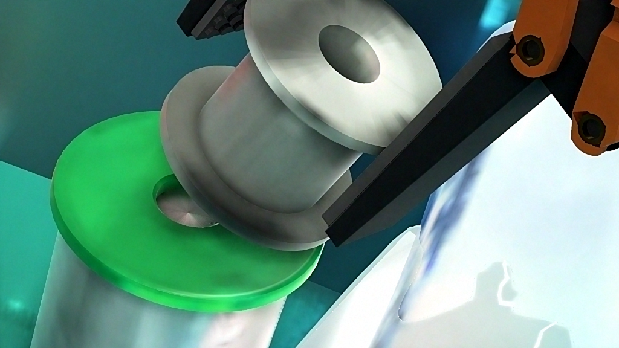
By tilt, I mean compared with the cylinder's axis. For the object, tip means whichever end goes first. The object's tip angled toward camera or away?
away

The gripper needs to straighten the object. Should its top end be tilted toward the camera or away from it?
away

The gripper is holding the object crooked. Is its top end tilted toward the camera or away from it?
toward

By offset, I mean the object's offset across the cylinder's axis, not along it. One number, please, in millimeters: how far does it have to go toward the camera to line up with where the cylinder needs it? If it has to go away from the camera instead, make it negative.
+2 mm

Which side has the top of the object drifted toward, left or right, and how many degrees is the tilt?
Right, 19°

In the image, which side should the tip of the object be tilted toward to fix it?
Right

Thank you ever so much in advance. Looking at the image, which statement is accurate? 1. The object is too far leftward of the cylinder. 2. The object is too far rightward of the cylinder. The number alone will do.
2

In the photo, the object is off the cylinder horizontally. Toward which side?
The right side

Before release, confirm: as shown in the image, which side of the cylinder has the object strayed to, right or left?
Right
